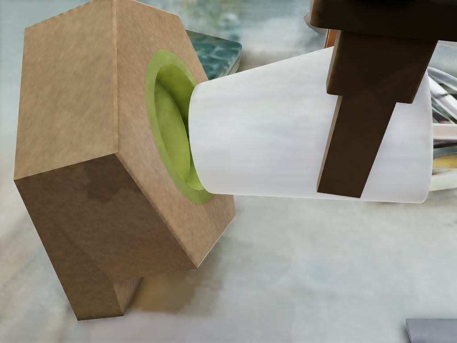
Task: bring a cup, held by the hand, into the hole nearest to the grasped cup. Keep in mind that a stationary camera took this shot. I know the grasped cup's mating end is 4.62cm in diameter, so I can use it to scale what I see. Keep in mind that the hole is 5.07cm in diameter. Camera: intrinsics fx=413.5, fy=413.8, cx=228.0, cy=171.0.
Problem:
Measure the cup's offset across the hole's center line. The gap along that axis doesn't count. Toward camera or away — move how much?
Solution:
3.0 mm toward the camera.
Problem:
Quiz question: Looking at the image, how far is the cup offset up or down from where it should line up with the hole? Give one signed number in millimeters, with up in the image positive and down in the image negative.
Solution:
-6.5 mm
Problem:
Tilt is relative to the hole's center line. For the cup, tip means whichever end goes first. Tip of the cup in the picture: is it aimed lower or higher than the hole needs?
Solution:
higher
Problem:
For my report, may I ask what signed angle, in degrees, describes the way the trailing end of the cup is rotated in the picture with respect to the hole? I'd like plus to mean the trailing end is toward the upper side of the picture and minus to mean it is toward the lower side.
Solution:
-8°
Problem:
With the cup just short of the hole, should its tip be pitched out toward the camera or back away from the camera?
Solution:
Back away from the camera
